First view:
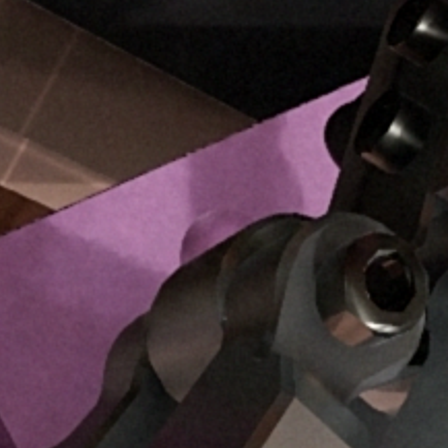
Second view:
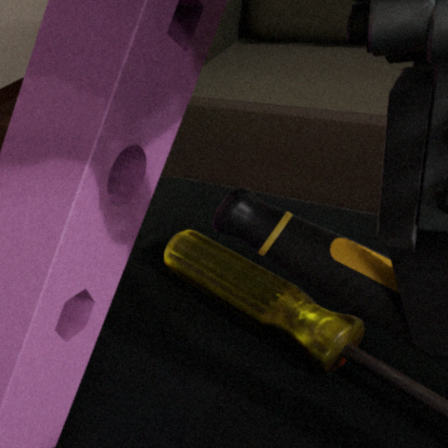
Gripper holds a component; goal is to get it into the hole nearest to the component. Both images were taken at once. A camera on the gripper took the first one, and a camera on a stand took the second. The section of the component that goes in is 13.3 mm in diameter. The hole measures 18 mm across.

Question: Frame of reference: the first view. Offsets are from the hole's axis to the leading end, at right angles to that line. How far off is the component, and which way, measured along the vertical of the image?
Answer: 3.9 mm toward the top
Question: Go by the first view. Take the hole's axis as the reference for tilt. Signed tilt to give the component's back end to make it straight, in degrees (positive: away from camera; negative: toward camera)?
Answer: -11°
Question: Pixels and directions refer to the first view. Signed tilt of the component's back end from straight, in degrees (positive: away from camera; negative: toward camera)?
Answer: +11°
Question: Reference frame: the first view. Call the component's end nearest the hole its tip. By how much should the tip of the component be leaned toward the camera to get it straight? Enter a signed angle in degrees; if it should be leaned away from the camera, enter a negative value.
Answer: -11°
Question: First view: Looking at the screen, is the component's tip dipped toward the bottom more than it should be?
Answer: Yes
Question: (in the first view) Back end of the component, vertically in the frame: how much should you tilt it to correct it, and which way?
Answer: 16°, down
